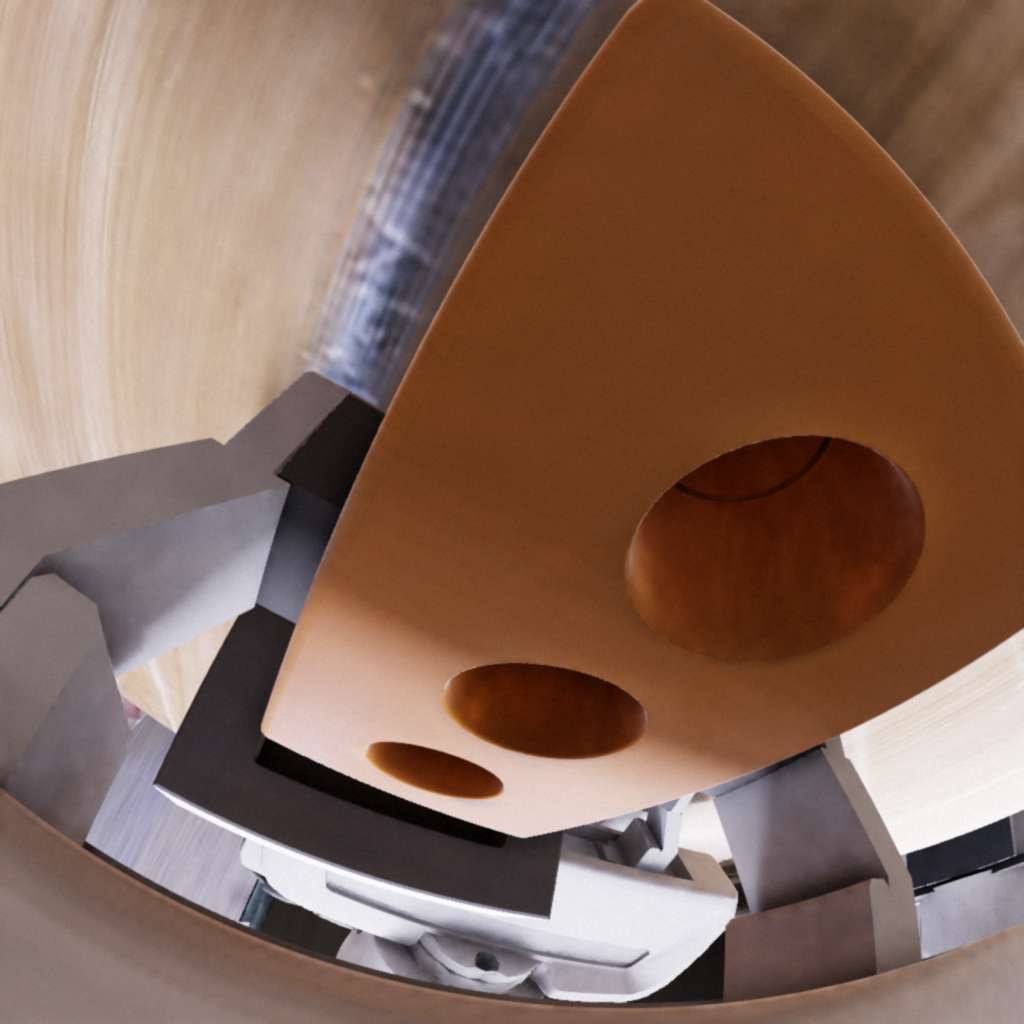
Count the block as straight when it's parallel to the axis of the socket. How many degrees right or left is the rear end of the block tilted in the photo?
5° right.

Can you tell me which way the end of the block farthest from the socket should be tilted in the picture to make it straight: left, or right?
Left

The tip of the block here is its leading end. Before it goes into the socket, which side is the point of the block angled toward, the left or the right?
It's angled toward the left.
